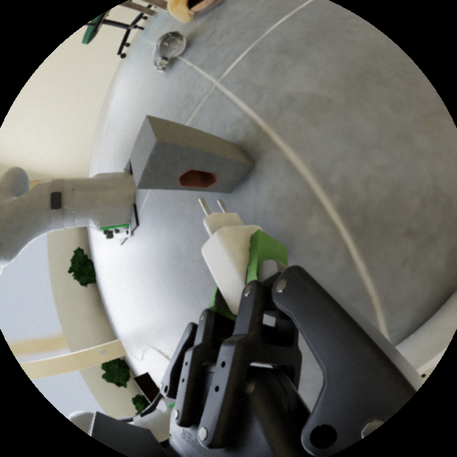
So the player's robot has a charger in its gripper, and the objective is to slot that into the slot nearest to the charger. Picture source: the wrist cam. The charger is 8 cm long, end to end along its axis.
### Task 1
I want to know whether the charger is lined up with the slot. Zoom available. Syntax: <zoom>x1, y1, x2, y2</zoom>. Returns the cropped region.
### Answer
<zoom>120, 120, 290, 290</zoom>
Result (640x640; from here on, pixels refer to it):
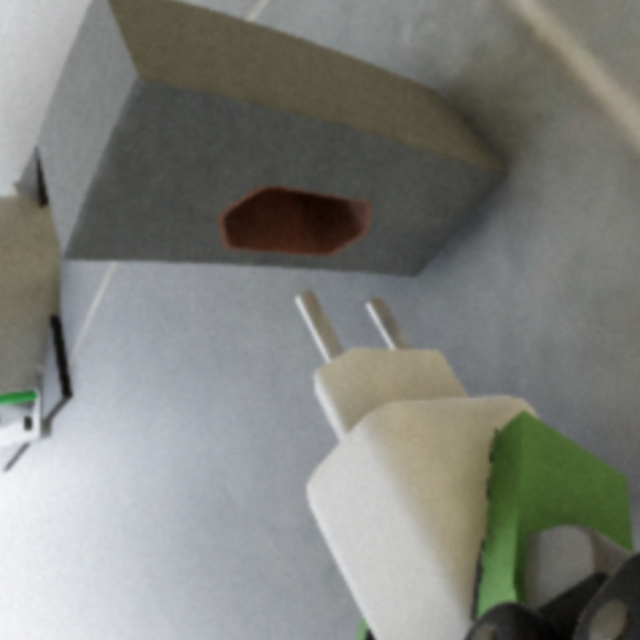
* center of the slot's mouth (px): (299, 223)
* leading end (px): (341, 300)
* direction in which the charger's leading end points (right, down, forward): [-0.46, -0.81, 0.37]
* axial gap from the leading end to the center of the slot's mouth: 11.5 mm
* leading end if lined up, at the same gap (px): (325, 268)
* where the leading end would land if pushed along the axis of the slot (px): (317, 258)
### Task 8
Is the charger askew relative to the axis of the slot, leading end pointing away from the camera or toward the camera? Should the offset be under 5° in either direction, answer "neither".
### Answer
neither
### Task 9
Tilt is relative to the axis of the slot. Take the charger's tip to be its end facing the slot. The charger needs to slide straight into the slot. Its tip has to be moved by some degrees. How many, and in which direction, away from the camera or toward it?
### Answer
4 degrees, toward the camera.
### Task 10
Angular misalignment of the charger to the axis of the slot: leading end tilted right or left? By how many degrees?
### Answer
0°
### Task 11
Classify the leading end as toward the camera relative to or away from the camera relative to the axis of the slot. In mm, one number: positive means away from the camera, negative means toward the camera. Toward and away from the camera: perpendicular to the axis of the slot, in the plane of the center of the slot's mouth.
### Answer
13.6
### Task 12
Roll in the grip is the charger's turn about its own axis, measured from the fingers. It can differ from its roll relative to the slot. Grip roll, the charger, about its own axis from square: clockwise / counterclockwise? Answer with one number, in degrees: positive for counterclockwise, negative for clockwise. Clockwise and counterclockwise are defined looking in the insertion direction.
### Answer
0
